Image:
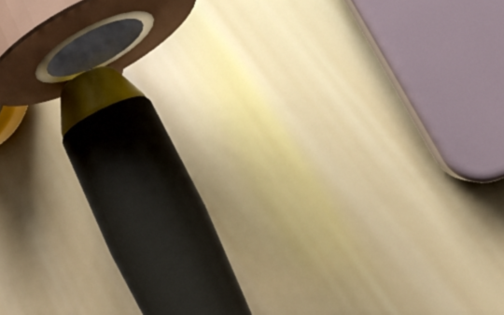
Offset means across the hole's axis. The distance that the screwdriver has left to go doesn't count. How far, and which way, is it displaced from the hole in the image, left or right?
5.2 mm left
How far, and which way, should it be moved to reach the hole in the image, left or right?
5.2 mm right
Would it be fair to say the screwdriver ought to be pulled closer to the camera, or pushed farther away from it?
pulled
